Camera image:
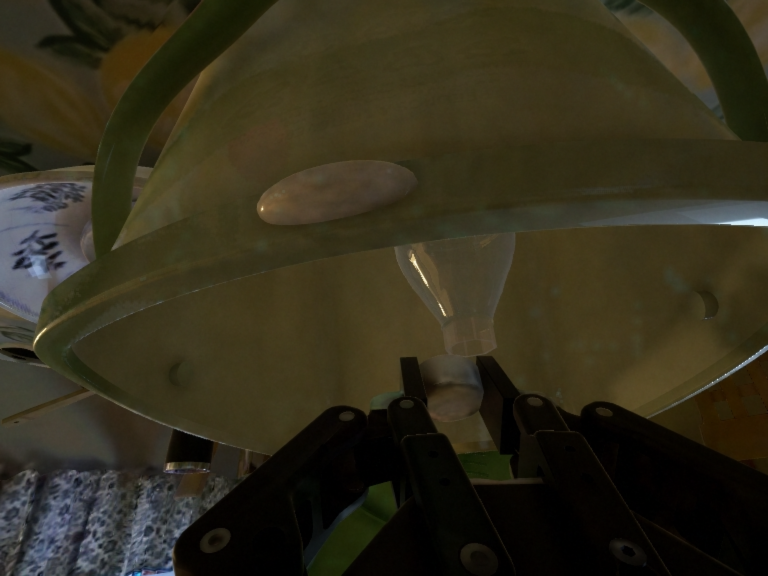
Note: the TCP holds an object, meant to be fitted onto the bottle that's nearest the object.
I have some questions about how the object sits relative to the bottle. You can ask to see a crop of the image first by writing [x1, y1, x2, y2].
[380, 280, 550, 450]
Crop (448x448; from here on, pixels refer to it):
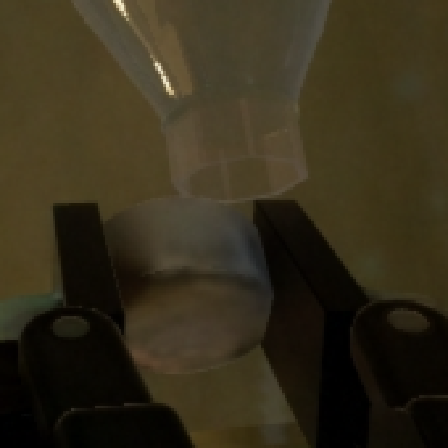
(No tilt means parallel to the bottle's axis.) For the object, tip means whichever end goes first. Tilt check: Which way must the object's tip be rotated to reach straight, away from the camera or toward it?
The tip must be rotated 21° toward the camera.
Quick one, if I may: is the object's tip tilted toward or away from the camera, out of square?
Away
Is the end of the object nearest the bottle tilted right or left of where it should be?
left
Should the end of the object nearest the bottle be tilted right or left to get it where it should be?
right
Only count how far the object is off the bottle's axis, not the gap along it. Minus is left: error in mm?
-12.4 mm
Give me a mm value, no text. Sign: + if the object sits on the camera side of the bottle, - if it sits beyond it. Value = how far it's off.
5.0
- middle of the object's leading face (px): (172, 249)
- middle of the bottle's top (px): (240, 180)
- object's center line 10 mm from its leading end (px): (181, 302)
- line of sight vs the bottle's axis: 70 deg
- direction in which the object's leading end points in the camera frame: [-0.02, -0.64, 0.77]
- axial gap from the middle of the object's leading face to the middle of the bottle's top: 12.1 mm
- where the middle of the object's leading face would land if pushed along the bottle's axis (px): (164, 178)
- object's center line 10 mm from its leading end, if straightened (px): (180, 312)
